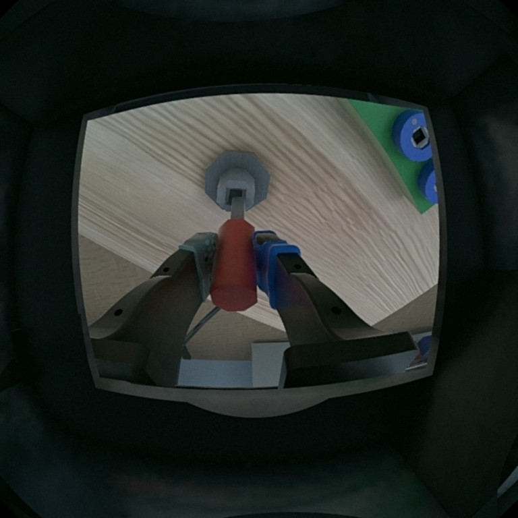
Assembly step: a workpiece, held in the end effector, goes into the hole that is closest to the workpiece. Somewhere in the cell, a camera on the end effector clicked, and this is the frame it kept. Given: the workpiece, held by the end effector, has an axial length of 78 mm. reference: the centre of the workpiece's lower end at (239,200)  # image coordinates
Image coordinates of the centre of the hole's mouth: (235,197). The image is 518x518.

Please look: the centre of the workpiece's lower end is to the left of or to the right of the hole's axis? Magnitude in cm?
0.25 cm right

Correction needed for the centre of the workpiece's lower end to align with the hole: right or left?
Left

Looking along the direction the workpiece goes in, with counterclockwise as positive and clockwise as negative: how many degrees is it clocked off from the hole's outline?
8.9°

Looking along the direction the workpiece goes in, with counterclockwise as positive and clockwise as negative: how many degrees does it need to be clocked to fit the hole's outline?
-8.9°

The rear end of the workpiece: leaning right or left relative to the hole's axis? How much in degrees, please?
0.2 degrees right

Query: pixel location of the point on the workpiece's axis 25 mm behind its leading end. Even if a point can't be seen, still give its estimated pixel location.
(237,223)

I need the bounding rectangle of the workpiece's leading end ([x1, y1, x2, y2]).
[233, 195, 244, 205]

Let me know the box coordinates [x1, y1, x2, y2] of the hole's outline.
[225, 188, 245, 205]

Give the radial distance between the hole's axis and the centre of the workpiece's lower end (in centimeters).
0.29
